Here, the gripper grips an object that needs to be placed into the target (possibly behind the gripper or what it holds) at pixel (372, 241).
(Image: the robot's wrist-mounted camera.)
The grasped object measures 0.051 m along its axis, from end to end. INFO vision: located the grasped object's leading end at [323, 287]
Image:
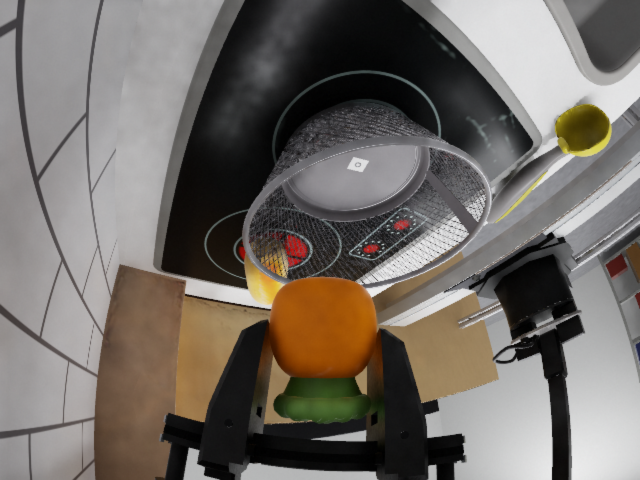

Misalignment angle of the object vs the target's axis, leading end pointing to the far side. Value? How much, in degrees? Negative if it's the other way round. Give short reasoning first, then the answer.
If it were straight, the object would be seen about 66° from end-on
It's seen about 73° from end-on
Its tail end leans 73 - 66 = 7° to the far side, so its leading end points to the near side
So: -7
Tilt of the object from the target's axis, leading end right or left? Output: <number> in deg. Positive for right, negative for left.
6
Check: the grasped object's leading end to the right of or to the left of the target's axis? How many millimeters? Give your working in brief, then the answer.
Leading end at [323, 287], target at [372, 241]
Gap along the axis ≈ 27.1 mm
Pushed straight in, it lands at [317, 231]
Its miss has a component of 52.2 px left
Scale that way ≈ 2.16 px/mm
Offset = 52.2 / 2.16 = 24.2 mm
So: 24.2 mm left
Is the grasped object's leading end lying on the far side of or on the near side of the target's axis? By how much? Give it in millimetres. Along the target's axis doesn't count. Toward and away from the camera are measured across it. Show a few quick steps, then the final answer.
Leading end at [323, 287], target at [372, 241]
Gap along the axis ≈ 27.1 mm
Pushed straight in, it lands at [317, 231]
Its miss has a component of 19.1 px to the near side
Scale that way ≈ 1.21 px/mm
Offset = 19.1 / 1.21 = 15.8 mm
So: 15.8 mm to the near side
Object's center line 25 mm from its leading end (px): [322, 351]
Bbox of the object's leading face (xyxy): [282, 274, 364, 297]
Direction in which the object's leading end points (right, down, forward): [0.01, -0.90, 0.44]
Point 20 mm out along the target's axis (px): [380, 278]
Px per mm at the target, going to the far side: 1.1
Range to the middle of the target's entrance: 13.8 cm
